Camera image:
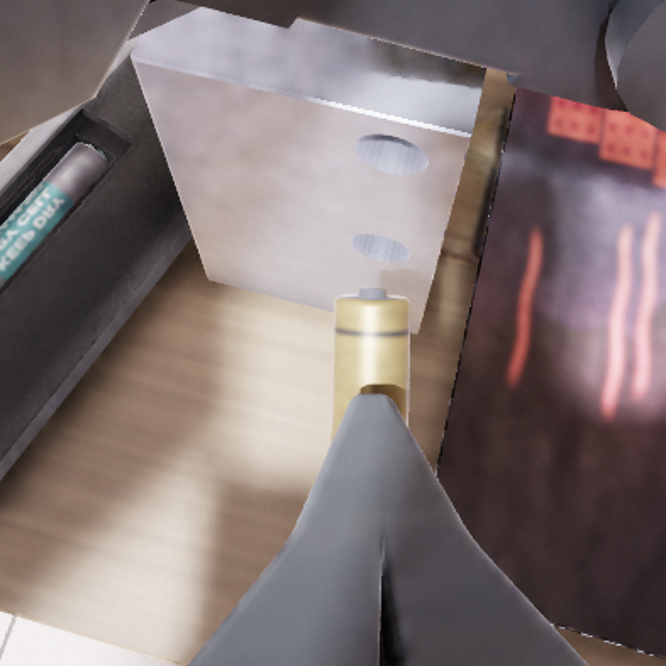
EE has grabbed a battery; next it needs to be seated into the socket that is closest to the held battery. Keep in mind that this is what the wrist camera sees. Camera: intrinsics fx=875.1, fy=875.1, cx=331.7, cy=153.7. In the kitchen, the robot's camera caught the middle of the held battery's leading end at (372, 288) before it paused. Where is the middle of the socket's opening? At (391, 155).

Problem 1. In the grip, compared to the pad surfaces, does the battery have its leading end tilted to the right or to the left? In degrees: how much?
1° right
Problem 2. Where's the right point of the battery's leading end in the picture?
(410, 289)
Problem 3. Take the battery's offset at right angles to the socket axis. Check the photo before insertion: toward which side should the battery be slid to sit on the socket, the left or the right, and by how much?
The left, 2.3 mm
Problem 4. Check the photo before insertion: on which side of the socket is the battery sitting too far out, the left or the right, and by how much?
The right, 2.3 mm
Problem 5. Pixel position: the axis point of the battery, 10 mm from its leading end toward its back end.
(371, 363)
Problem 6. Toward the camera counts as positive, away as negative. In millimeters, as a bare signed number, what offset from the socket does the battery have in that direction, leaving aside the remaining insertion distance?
-1.0
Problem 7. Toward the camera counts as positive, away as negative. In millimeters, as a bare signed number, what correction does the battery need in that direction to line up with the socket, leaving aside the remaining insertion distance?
1.0
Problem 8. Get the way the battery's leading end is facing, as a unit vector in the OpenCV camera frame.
[0.03, -1.00, 0.07]
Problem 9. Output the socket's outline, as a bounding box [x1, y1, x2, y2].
[354, 134, 428, 175]
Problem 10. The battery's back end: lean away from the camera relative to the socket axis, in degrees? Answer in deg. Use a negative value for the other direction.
25
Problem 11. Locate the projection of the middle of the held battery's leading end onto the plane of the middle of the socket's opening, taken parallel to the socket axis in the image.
(405, 162)
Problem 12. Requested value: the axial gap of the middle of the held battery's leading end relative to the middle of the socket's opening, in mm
20.0
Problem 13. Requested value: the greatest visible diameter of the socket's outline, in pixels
76
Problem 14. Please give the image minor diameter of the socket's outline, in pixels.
37
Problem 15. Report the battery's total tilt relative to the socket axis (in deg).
28
